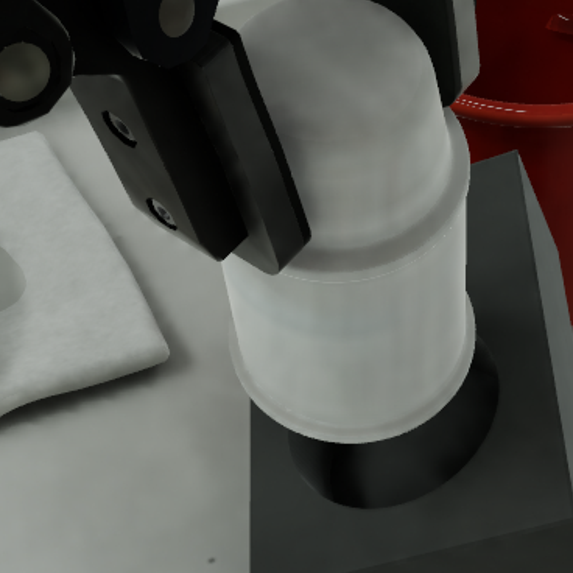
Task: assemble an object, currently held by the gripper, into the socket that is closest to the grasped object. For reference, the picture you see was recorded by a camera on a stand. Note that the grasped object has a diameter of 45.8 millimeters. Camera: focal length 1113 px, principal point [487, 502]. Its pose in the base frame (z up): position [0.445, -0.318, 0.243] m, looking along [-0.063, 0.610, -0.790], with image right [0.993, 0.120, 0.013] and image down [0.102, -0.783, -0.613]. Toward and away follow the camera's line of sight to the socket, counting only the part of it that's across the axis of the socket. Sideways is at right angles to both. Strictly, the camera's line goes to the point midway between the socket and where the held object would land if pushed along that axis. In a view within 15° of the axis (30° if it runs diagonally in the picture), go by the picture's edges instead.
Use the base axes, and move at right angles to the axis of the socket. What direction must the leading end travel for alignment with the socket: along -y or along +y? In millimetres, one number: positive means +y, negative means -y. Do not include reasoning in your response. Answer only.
1
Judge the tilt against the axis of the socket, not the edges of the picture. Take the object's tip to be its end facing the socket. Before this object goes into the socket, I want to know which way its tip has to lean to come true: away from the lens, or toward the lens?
Toward the lens
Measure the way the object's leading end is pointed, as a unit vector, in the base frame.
[-0.08, 0.26, -0.96]
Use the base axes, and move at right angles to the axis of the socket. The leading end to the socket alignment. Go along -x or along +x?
-x
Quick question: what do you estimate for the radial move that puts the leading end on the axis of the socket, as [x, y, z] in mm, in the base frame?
[-3.5, 0.8, -0.9]
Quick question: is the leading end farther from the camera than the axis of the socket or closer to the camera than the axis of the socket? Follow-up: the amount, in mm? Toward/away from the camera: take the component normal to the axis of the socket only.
Closer, 3 mm
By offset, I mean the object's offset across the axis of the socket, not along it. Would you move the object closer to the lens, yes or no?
No
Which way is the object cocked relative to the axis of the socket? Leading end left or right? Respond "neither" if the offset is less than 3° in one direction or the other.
Left
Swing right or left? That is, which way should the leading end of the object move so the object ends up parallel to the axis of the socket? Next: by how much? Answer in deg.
Right, 15°
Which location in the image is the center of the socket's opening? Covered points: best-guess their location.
[390, 406]
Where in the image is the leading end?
[353, 334]
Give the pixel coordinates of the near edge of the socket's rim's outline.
[445, 482]
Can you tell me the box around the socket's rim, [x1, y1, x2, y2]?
[288, 313, 498, 508]
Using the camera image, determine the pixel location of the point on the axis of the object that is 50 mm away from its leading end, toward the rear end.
[335, 157]
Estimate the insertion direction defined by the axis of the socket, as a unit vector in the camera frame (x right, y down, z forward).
[0.31, 0.44, 0.84]
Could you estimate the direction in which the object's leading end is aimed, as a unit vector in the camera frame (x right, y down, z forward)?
[-0.06, 0.38, 0.92]
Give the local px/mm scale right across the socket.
4.8
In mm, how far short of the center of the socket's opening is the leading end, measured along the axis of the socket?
27 mm
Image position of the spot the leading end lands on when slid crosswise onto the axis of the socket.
[336, 333]
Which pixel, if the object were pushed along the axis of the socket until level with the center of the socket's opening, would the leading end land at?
[406, 408]
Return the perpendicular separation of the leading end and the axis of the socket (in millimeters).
4 mm
